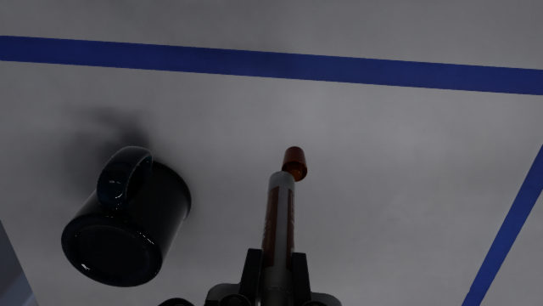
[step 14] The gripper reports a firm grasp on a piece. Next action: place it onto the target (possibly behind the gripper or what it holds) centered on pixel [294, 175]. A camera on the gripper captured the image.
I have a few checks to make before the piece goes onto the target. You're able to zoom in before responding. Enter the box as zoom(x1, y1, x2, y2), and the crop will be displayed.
zoom(220, 140, 320, 240)
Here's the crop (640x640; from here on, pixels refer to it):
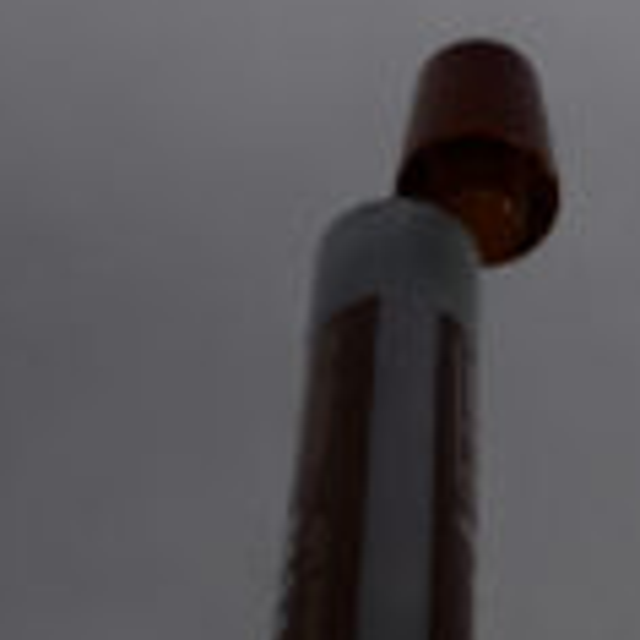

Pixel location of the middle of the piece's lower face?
(397, 267)

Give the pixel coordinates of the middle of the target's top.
(476, 226)

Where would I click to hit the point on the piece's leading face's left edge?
(314, 265)

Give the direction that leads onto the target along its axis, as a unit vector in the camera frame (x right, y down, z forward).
[0.05, -0.50, 0.87]

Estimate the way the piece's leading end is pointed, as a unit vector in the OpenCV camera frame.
[0.06, -0.49, 0.87]

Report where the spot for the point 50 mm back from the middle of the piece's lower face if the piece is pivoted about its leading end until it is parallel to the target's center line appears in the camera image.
(381, 602)

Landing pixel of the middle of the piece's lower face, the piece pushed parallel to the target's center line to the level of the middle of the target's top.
(398, 238)

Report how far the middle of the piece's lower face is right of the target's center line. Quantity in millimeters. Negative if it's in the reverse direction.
-8.3

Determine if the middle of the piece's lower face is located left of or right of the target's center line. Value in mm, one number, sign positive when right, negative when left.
-8.3

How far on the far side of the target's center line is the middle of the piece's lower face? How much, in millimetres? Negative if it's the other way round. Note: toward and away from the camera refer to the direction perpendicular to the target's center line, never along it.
1.8
